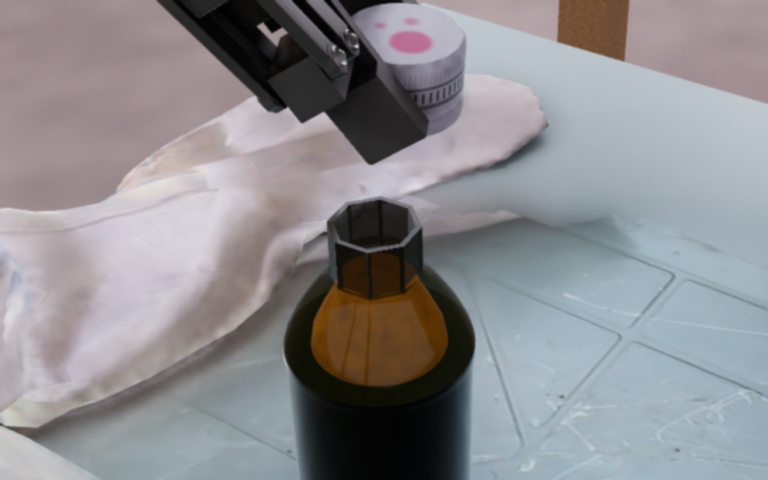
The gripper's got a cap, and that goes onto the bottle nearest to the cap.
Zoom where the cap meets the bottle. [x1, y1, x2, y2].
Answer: [230, 0, 590, 360]
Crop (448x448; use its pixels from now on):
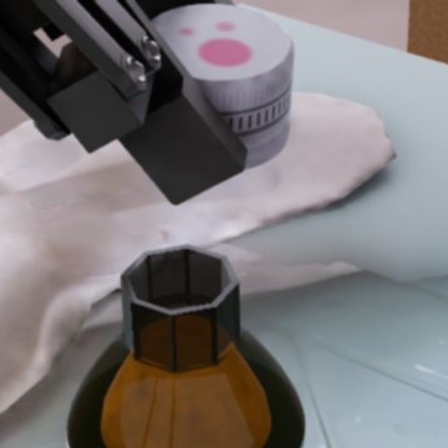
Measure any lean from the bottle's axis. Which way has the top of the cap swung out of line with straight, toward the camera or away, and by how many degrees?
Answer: Toward the camera, 2°
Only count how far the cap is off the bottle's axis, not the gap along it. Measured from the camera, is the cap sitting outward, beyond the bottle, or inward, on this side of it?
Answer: Inward
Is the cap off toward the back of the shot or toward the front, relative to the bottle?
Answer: Toward the front
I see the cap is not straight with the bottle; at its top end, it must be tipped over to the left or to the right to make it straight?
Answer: It must be tipped to the left.
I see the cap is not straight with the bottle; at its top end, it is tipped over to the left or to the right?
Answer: It is tipped to the right.
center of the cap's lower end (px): (210, 128)
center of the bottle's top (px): (178, 278)
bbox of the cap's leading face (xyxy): [132, 85, 289, 173]
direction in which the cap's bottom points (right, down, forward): [-0.04, 0.78, 0.63]
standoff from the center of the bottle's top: 36.4 mm
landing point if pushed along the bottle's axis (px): (215, 286)
